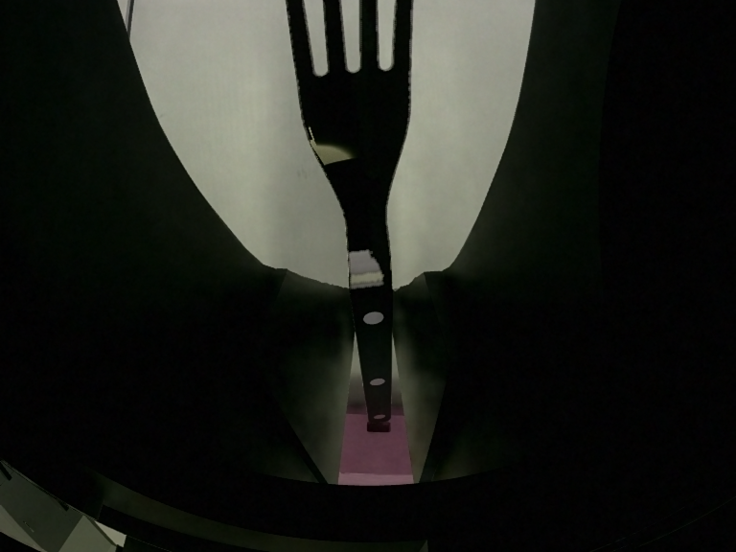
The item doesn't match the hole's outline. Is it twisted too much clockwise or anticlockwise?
anticlockwise

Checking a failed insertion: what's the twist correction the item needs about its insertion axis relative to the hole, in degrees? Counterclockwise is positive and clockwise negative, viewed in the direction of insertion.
-9°

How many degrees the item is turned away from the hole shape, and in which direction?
9° counterclockwise

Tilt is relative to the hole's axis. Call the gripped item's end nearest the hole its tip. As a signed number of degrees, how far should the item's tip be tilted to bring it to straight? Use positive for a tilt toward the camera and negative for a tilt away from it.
+6°

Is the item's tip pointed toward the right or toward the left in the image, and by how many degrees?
Toward the right, 3°

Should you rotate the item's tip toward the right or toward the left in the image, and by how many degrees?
Toward the left, 3°

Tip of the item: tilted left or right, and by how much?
Right by 3°

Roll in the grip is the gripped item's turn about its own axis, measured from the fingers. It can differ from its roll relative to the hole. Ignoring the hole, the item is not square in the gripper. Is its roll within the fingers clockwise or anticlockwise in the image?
Anticlockwise

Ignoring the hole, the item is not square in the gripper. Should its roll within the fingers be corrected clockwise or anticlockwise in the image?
Clockwise
